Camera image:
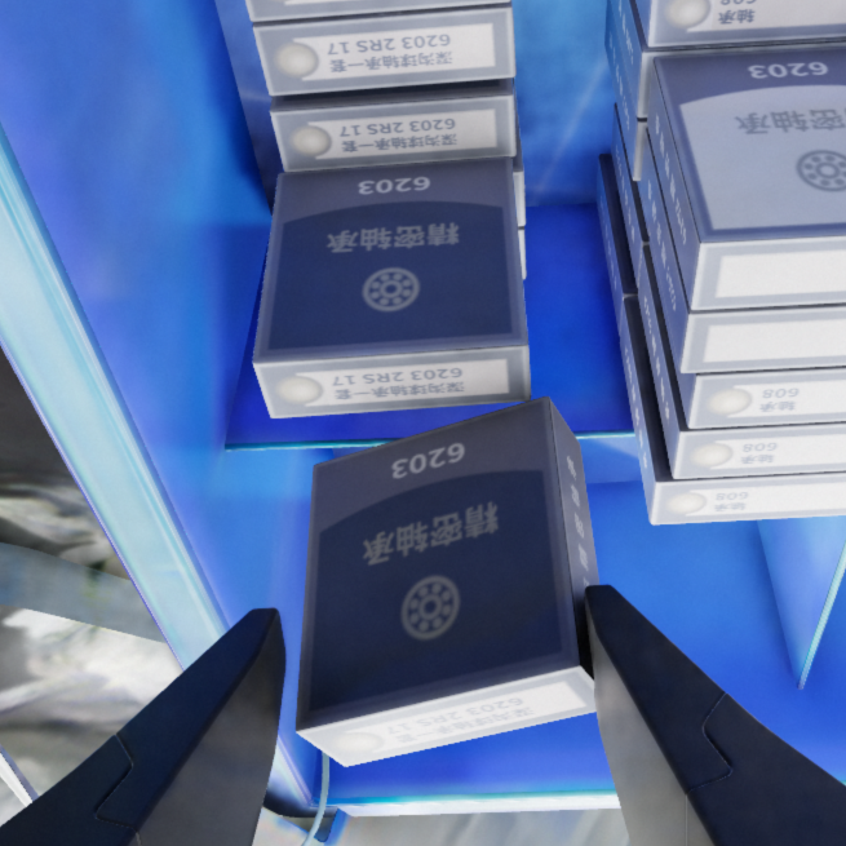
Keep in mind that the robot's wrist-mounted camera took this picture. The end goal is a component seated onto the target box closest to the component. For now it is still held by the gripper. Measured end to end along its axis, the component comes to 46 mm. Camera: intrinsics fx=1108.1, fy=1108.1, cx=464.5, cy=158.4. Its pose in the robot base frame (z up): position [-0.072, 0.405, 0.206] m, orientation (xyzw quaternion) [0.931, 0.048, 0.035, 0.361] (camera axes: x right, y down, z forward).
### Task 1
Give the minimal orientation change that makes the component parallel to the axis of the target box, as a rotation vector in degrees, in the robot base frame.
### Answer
[1, -1, 0]
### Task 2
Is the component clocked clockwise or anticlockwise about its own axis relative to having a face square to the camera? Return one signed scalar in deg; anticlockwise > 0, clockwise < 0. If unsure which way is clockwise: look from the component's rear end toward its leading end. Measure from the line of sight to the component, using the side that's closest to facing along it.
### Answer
23
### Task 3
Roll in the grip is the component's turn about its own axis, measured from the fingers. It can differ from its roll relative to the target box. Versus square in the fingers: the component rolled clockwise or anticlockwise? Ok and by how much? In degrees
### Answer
Anticlockwise, 20°
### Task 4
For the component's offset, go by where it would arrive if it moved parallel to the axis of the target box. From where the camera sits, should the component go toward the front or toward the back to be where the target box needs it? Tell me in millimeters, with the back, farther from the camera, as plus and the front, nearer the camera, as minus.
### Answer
+2 mm
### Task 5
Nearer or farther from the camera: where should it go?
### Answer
farther
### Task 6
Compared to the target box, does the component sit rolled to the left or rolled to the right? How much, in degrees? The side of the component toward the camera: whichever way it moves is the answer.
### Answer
Left, 20°
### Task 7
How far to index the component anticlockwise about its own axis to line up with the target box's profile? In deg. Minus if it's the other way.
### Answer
-20
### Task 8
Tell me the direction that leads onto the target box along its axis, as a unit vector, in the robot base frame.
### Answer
[0.00, 0.00, -1.00]
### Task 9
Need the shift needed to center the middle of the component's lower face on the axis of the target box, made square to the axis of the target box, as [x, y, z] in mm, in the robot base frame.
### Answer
[-4.8, -2.4, 0.0]
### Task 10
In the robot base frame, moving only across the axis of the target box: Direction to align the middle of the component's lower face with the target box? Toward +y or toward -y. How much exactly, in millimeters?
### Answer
-y, 2 mm
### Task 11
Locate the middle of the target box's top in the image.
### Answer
[418, 263]
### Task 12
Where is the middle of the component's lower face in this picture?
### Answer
[446, 452]
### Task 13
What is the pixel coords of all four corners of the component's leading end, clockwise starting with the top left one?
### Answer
[311, 463], [548, 393], [581, 442], [353, 506]
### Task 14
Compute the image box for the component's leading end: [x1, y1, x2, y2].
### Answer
[311, 393, 581, 506]
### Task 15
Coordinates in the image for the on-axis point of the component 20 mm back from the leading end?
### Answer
[449, 558]
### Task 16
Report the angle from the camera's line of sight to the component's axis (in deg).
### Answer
57°
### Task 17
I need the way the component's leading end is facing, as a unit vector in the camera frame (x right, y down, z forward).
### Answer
[-0.04, -0.66, 0.75]
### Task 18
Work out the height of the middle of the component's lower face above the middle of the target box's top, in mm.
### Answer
47 mm
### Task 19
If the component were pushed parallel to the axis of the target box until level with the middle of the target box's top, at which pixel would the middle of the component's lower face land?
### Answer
[441, 256]
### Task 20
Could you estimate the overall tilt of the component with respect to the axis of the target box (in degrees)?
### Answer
1°
